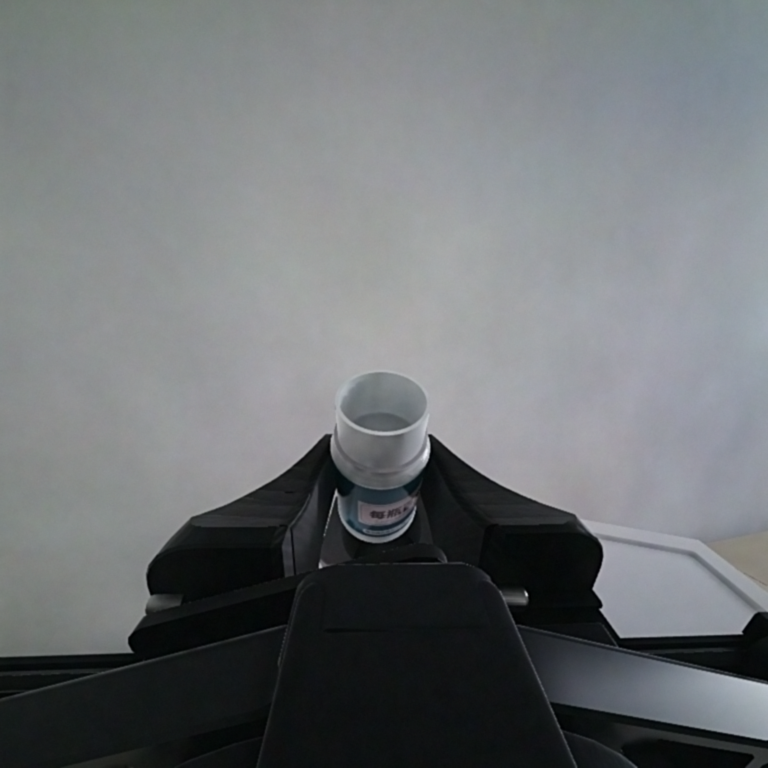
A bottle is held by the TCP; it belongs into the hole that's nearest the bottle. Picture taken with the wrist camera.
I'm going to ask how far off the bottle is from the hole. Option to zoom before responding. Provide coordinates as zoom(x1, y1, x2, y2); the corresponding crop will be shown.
zoom(210, 270, 580, 640)
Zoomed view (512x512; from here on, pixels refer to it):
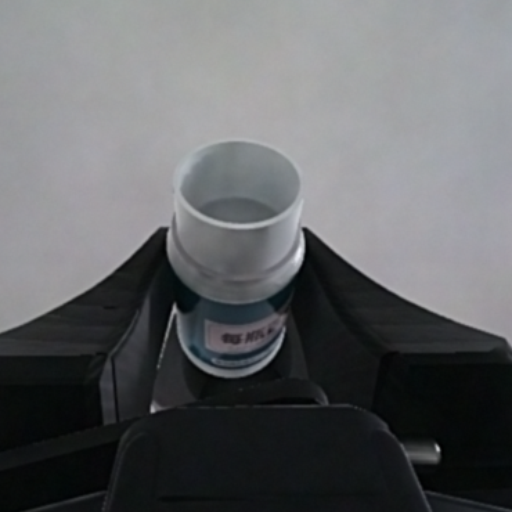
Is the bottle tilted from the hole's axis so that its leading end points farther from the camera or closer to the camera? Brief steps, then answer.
If it were straight, the bottle would be seen about 36° from end-on
It's seen about 27° from end-on
Its back end leans 36 - 27 = 9° closer to the camera, so its leading end points farther from the camera
So: farther
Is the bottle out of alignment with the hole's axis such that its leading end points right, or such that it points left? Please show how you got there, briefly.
Leading end at (231, 322)
50 mm back along its center line: (236, 229)
If it were straight, that would be at (214, 210)
The difference has a component of 18.9 px right
At about 3.68 px/mm, that's 18.9 / 3.68 = 5.1 mm
Its back end leans asin(5.1 / 50) = 6° that way, so its leading end points left
So: left
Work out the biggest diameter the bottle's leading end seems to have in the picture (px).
104
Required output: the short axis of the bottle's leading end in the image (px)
102
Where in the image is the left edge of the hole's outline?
(181, 364)
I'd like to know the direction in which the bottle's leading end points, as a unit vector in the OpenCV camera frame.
[-0.05, 0.78, 0.63]
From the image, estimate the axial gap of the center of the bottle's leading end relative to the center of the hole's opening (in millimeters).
18.8
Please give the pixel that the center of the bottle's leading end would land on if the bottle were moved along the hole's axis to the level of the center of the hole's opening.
(235, 354)
